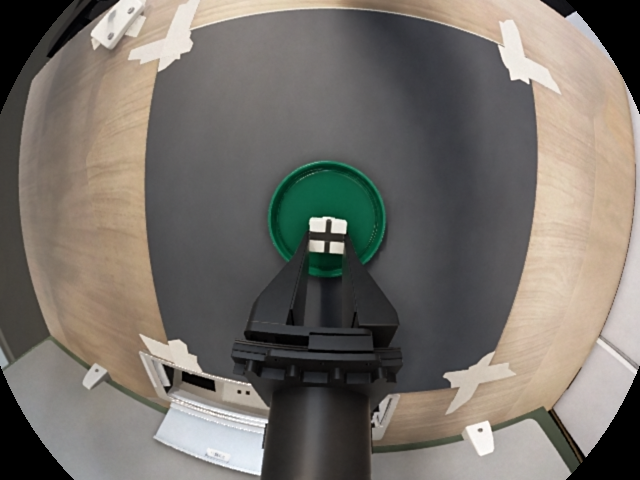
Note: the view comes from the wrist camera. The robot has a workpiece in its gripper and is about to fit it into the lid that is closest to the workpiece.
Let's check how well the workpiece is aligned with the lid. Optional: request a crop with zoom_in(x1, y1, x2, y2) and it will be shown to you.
zoom_in(200, 110, 410, 320)
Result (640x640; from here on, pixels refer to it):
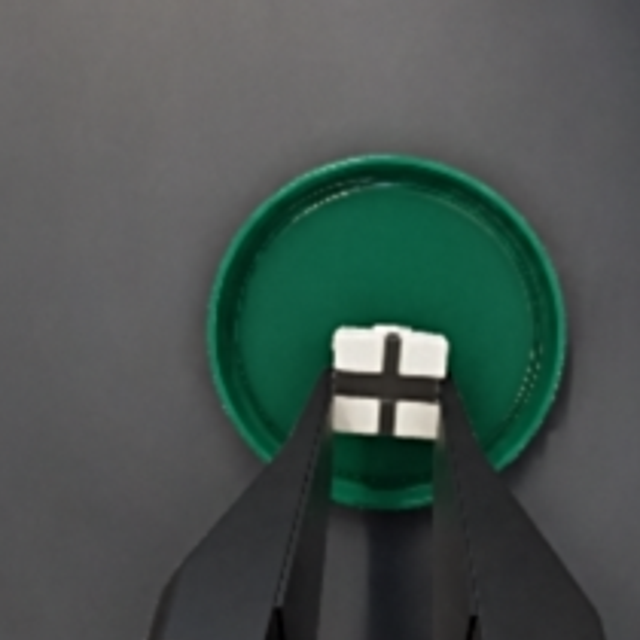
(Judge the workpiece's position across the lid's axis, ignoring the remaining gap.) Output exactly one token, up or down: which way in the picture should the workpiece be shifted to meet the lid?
up
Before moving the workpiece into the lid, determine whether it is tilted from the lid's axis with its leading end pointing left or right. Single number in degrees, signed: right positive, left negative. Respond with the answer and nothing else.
-2
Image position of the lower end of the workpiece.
(383, 375)
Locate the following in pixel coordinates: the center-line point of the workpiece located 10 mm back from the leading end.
(382, 384)
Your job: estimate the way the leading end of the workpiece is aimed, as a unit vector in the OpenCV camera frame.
[0.04, -0.22, 0.97]
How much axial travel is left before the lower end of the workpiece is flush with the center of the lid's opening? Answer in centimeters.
Hard to tell from nearly end-on: about 0.00 to 1.10 cm. A look from the side would help.
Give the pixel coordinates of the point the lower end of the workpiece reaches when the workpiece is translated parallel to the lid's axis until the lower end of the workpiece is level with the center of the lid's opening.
(384, 370)
